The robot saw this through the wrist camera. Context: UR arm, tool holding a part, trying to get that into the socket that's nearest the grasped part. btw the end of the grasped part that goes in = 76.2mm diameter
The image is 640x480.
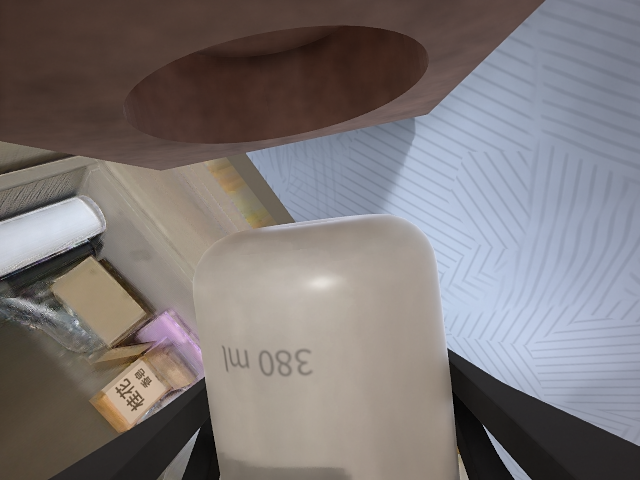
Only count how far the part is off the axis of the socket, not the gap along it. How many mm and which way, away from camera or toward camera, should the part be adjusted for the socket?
8 mm toward the camera.
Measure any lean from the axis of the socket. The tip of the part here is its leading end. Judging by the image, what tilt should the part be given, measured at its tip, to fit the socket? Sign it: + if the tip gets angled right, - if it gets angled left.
-3.8°
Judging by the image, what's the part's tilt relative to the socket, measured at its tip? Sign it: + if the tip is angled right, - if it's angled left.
3.8°
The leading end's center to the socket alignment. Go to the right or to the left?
left
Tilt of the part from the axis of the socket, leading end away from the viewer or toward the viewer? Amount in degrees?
0.5 degrees away
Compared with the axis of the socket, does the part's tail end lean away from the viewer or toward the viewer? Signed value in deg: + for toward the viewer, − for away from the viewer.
0.5
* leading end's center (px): (308, 222)
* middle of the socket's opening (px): (282, 105)
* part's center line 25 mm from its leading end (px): (318, 298)
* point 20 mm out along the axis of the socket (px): (296, 174)
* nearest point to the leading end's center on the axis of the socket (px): (306, 224)
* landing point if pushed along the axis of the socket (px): (286, 112)
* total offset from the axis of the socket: 8 mm
